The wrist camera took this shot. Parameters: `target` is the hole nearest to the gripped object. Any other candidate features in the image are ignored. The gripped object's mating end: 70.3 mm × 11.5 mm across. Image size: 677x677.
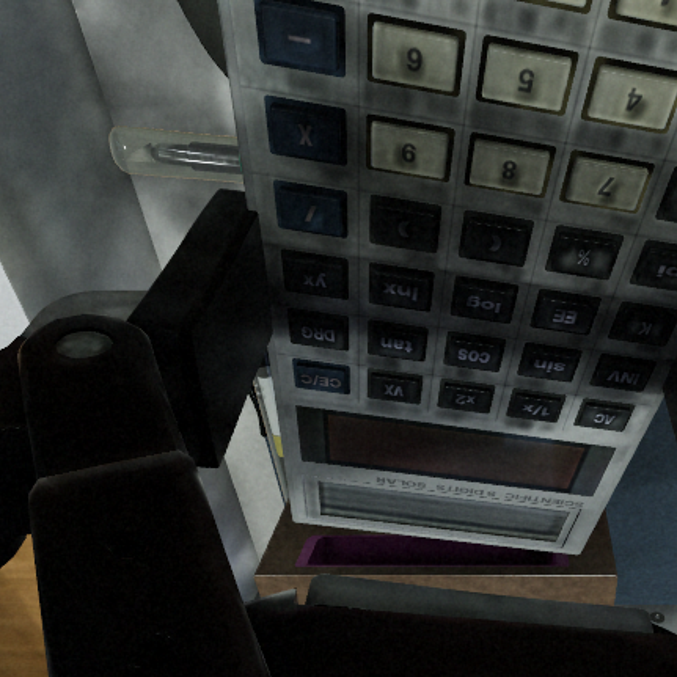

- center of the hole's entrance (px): x=432, y=550
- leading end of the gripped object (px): x=440, y=521
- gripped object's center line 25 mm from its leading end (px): x=452, y=456
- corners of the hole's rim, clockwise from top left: x=317, y=536, x=554, y=535, x=556, y=564, x=307, y=565
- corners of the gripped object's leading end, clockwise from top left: x=303, y=486, x=577, y=519, x=579, y=555, x=293, y=522
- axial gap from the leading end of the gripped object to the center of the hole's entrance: 24 mm
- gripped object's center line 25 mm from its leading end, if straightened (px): x=432, y=435
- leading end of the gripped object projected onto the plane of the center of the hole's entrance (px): x=447, y=588
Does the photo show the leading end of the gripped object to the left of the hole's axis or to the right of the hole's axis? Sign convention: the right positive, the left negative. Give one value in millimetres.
3
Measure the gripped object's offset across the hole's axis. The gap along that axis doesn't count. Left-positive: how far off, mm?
-3 mm
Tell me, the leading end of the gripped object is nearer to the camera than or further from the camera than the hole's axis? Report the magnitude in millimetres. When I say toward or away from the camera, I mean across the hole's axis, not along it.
nearer, 16 mm
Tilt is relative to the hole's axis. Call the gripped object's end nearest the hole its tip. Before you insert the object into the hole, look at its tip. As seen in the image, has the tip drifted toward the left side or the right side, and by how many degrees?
The left side, 9 degrees
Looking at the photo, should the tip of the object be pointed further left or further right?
It should be pointed further right.
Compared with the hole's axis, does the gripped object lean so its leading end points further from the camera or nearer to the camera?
further
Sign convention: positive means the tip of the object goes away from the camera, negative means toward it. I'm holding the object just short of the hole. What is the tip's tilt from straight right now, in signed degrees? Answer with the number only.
17
